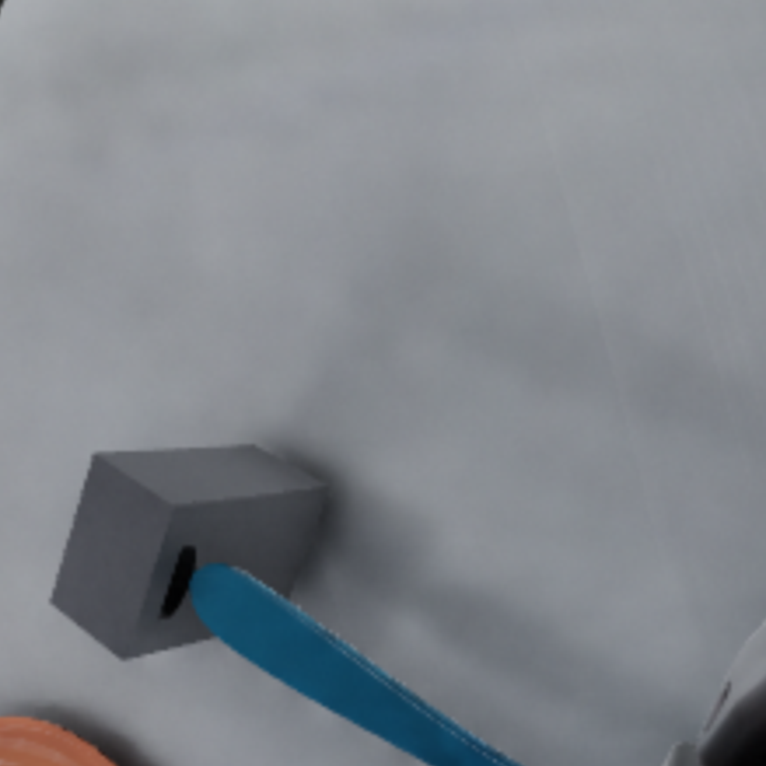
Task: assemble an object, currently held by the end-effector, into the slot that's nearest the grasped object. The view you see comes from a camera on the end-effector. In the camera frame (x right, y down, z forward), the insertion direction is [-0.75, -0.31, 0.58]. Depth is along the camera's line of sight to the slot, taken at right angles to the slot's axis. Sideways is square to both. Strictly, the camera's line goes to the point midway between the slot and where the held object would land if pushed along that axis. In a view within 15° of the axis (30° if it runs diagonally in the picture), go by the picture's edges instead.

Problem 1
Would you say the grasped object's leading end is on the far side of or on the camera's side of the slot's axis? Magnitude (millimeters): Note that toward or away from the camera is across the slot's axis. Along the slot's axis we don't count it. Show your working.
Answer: Leading end at x=195, y=578, slot at x=180, y=582
Gap along the axis ≈ 3.6 mm
Pushed straight in, it lands at x=180, y=568
Its miss has a component of 8.1 px towards the camera
Scale that way ≈ 3.2 px/mm
Offset = 8.1 / 3.2 = 2.5 mm
Answer: 2.5 mm to the camera's side

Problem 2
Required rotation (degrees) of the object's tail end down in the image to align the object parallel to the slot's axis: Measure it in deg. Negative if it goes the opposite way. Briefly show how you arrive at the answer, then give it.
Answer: Leading end at x=195, y=578
50 mm back along its center line: x=443, y=734
If it were straight, that would be at x=440, y=736
The difference has a component of 2.8 px up in the image
At about 6.79 px/mm, that's 2.8 / 6.79 = 0.4 mm
Its tail end leans asin(0.4 / 50) = 0° that way
Answer: 0

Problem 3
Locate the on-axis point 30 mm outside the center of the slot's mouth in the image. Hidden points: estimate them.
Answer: x=315, y=672

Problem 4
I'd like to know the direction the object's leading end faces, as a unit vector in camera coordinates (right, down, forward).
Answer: [-0.76, -0.31, 0.56]
